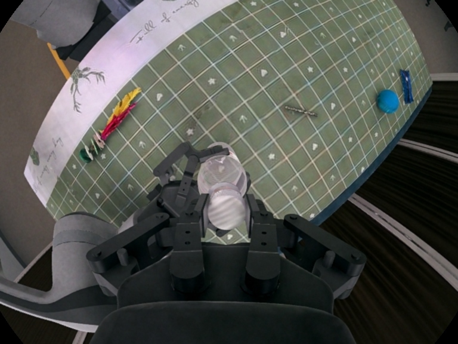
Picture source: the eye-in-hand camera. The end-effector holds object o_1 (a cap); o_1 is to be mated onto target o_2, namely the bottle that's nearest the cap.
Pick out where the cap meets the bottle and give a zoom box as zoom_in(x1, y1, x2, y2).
zoom_in(170, 160, 270, 260)
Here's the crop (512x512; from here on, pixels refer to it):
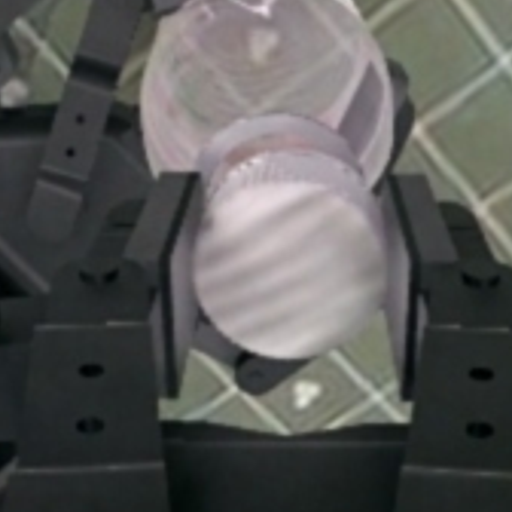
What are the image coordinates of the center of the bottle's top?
(277, 199)
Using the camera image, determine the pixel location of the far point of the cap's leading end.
(302, 318)
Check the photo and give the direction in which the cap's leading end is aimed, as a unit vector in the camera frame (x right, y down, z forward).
[0.01, -0.19, 0.98]
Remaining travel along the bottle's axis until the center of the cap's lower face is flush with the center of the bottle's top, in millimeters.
14.9 mm
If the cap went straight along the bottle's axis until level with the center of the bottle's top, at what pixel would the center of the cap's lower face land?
(287, 200)
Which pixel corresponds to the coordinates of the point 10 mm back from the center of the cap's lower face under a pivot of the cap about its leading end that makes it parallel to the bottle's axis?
(296, 264)
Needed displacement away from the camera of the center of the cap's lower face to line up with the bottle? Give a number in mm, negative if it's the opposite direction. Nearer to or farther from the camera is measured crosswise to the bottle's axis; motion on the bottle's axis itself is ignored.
-0.4
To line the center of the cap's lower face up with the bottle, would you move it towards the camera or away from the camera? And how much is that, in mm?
0.4 mm towards
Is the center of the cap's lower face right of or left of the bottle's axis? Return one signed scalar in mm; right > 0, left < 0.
+1.8
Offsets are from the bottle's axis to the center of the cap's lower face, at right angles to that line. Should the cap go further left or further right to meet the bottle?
left
